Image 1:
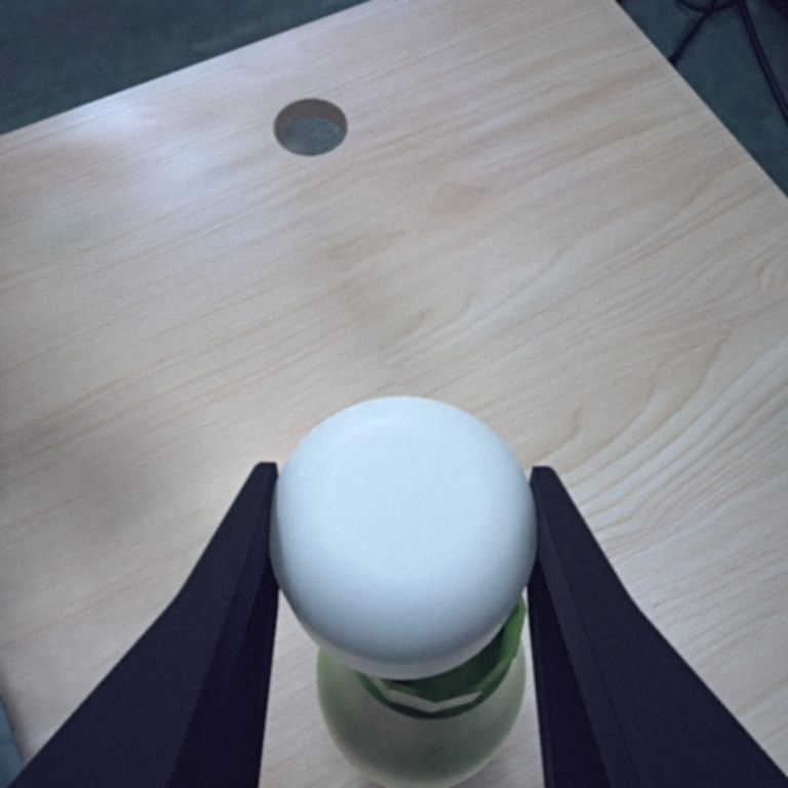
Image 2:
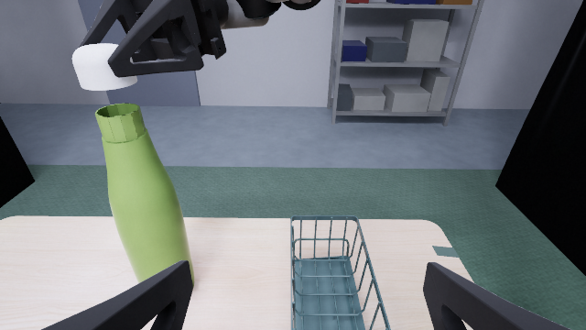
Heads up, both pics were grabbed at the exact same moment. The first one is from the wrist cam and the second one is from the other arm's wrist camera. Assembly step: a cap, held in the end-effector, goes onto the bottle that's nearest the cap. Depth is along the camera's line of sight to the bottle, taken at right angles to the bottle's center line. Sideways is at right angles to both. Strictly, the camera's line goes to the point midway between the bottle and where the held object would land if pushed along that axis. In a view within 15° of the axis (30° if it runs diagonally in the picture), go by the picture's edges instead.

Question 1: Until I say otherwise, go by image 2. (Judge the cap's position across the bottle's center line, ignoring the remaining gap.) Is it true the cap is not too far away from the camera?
Yes

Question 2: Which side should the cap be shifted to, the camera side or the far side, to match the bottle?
The far side, 8.8 mm.

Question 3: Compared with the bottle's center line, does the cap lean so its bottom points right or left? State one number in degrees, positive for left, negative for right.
0

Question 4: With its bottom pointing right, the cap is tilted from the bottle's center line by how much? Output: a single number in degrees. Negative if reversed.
0

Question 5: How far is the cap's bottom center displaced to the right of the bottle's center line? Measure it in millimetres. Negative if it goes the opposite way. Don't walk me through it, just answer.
0.3
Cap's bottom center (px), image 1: (401, 554)
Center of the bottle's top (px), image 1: (435, 606)
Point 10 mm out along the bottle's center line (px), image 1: (438, 596)
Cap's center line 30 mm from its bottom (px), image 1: (405, 504)
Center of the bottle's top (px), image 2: (117, 109)
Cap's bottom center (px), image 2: (110, 83)
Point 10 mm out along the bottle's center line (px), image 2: (114, 99)
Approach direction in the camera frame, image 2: [-0.01, 0.86, 0.51]
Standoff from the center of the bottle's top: 27.1 mm
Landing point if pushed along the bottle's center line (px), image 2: (119, 112)
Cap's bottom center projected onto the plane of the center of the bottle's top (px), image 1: (398, 586)

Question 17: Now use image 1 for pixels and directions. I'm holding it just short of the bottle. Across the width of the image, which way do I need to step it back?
To the right.

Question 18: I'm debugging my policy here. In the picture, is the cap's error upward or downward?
Upward

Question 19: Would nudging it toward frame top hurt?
Yes

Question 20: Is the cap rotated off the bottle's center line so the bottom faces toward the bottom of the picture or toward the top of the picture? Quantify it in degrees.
0 degrees
